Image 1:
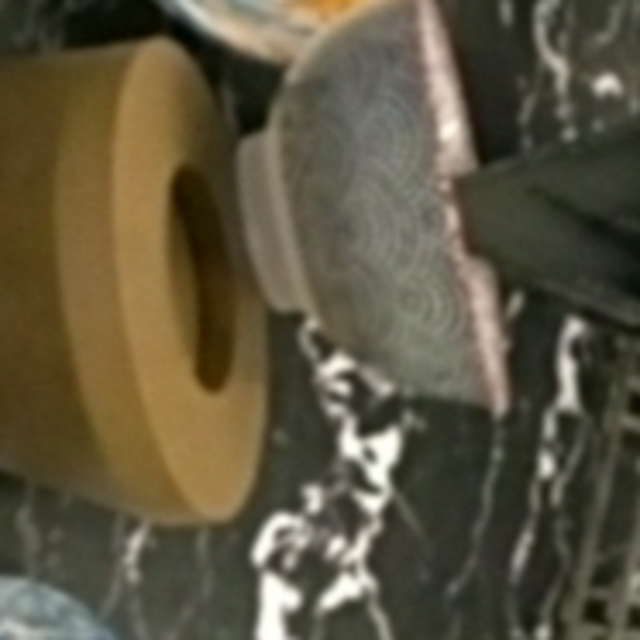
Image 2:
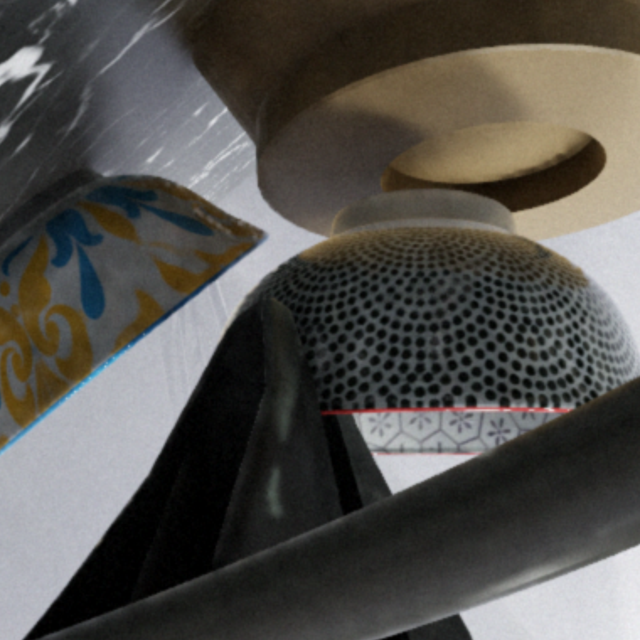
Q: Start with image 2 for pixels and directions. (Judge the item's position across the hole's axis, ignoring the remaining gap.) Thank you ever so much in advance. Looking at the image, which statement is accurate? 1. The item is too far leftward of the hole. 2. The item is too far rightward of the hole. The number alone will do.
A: 1
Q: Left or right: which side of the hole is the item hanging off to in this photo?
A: left
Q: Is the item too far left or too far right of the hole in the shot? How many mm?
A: Left, 20.8 mm
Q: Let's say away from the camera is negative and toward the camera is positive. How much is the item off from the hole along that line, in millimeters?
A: +6.3 mm
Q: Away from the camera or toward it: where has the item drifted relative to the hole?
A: Toward it
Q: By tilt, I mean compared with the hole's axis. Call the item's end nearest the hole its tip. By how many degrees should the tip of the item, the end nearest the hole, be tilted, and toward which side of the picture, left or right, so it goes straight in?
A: 4° to the left
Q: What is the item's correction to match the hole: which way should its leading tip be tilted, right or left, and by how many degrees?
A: Left, 4 degrees
